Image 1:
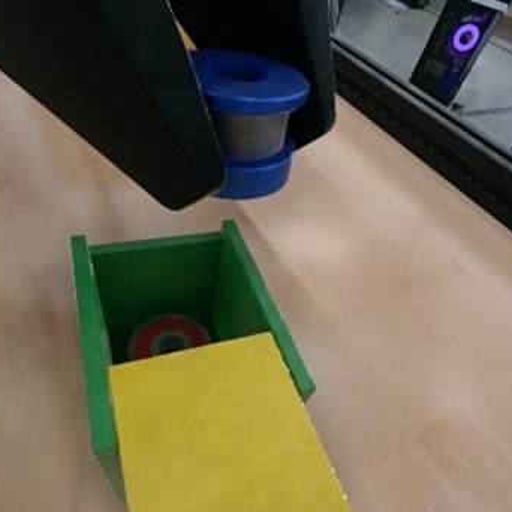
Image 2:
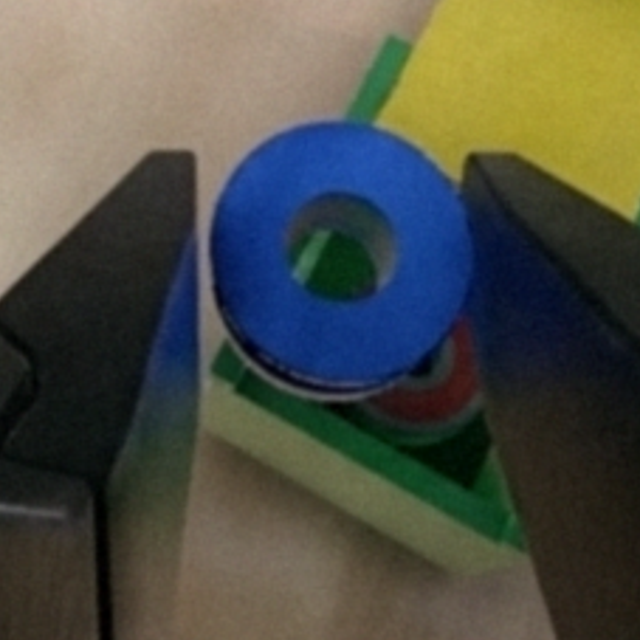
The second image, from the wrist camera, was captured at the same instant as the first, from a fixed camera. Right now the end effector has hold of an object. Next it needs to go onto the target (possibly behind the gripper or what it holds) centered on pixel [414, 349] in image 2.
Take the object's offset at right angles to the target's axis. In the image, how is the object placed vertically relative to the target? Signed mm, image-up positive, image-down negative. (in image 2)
-2.0 mm
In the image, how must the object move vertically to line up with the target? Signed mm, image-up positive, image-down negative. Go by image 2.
+2.0 mm
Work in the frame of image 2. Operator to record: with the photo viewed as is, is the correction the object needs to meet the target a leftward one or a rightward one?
Rightward
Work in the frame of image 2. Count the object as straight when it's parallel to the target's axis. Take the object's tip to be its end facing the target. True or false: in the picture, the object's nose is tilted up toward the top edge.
True
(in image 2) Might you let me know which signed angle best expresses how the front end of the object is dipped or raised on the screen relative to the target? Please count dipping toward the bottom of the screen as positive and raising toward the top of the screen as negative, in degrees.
-5°
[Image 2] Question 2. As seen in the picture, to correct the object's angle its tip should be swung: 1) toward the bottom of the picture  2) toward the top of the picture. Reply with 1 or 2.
1
